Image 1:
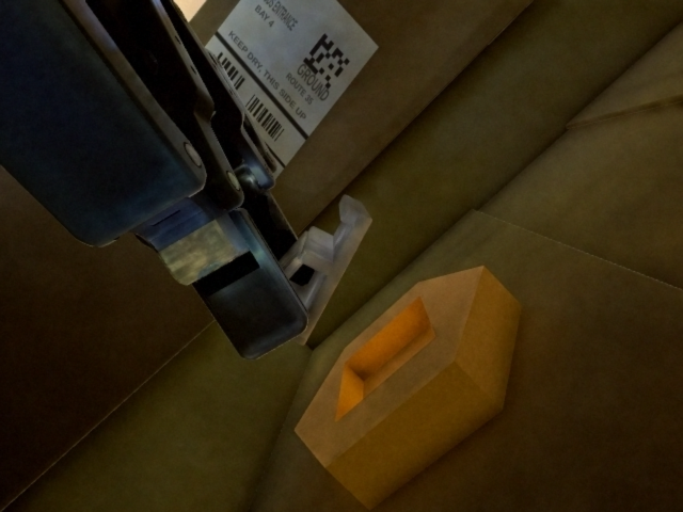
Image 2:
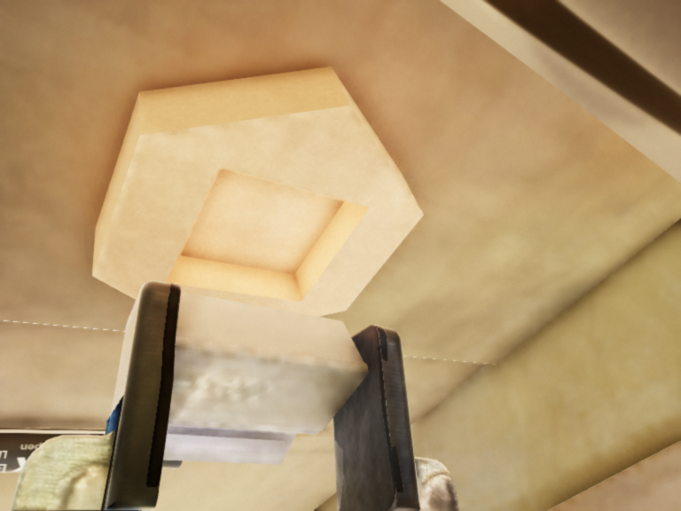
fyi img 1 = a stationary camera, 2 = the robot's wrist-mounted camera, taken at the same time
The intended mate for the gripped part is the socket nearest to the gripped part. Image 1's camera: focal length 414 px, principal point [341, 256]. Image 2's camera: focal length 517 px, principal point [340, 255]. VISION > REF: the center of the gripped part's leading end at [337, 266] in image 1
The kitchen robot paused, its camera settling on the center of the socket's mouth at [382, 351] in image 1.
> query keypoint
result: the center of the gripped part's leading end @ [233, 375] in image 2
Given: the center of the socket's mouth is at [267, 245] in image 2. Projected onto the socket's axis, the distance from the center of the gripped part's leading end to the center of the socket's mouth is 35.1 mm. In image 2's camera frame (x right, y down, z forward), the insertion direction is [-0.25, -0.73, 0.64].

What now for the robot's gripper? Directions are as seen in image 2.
Swing the gripped part's rear end 3 degrees to the left and 18 degrees away from the viewer, pivoting on its leading end. Shift the gripped part 15 mm to the right and 6 mm toward the viewer. Then push it straight in.

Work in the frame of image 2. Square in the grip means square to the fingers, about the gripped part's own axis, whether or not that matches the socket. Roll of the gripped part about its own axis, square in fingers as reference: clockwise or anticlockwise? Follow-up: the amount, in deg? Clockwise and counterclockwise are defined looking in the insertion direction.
anticlockwise, 1 degree
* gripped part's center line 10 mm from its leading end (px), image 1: [309, 252]
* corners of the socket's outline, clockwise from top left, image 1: [344, 362], [420, 295], [435, 336], [334, 423]
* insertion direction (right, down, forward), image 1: [0.70, 0.71, 0.08]
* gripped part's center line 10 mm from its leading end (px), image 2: [239, 405]
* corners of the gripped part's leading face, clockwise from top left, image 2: [166, 287], [343, 319], [284, 443], [119, 433]
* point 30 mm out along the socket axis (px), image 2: [287, 332]
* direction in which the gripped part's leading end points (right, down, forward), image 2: [-0.30, -0.47, 0.83]
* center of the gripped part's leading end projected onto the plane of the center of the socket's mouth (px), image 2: [218, 268]
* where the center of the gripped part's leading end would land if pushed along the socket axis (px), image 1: [410, 340]

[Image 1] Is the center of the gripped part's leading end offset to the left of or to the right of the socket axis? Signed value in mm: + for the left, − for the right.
-10

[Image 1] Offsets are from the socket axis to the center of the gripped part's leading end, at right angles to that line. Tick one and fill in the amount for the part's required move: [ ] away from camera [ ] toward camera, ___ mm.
Away from camera, 13 mm

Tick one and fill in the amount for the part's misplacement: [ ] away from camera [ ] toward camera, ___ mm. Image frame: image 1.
Toward camera, 13 mm
